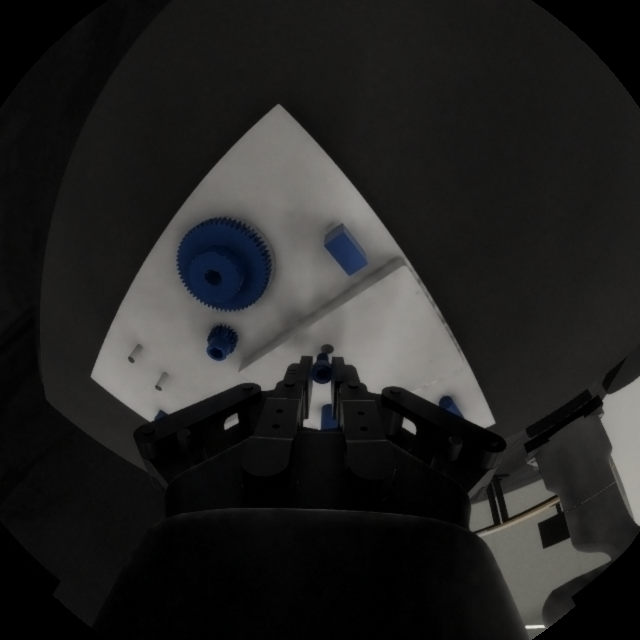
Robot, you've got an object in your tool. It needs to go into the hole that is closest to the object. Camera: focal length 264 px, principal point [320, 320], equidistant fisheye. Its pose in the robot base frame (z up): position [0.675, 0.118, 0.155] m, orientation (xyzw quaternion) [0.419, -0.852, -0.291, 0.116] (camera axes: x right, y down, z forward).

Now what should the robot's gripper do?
Tilt the object's tail end 24 deg further from the camera, pivoting on its leading end. Shift the object 0.28 cm to the right and 0.48 cm nearer to the camera. Then guide it straight in.

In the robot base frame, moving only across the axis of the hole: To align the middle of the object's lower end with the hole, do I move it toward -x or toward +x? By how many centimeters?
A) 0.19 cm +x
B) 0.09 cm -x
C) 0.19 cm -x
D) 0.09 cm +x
A

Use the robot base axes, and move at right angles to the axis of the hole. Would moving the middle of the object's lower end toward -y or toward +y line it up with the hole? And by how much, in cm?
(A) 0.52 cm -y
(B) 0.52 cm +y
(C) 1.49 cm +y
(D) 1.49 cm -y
A

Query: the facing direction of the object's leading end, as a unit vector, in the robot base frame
[-0.31, 0.26, -0.91]

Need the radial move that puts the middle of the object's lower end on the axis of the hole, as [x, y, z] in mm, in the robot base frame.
[1.9, -5.2, 0.0]

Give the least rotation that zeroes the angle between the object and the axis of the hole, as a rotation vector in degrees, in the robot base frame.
[-16, -19, 0]

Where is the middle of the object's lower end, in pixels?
[322, 358]

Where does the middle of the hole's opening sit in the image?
[327, 349]

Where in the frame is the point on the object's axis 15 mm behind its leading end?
[322, 366]

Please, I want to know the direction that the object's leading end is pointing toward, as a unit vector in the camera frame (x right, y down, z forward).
[0.03, -0.21, 0.98]

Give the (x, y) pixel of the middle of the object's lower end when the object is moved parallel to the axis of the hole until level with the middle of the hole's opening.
[322, 354]
